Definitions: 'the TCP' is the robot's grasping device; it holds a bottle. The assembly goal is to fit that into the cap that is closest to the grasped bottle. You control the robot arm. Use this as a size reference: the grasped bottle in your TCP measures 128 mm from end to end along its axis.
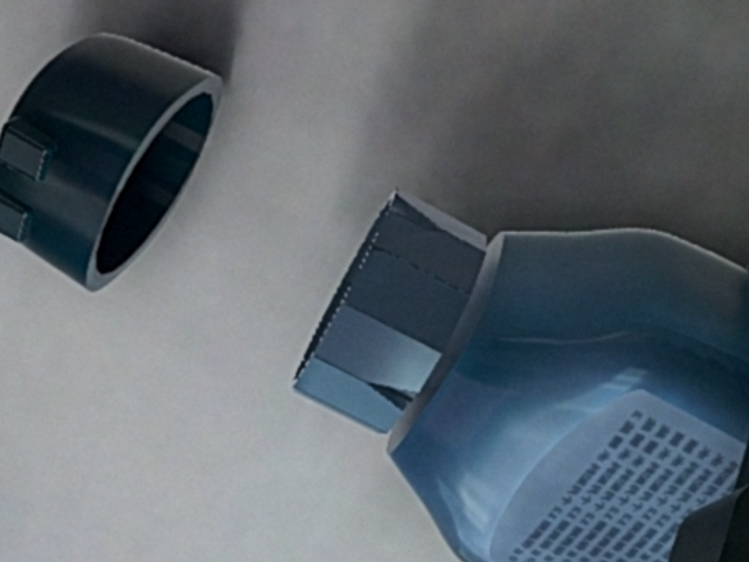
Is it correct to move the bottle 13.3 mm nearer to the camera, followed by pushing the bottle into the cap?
Not yet. That move goes the wrong way. Swing the bottle's tail end 5° nearer to the camera, pivoting on its leading end. Move the bottle 13.3 mm further from the camera. Then slide it straight in.
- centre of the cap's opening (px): [157, 183]
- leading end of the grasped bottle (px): [341, 287]
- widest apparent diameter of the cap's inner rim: 210 px
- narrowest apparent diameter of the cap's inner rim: 52 px
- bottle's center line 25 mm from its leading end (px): [481, 362]
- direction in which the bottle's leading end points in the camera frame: [-0.86, -0.48, -0.16]
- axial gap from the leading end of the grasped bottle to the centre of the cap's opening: 35.5 mm
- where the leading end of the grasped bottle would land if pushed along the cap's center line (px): [137, 173]
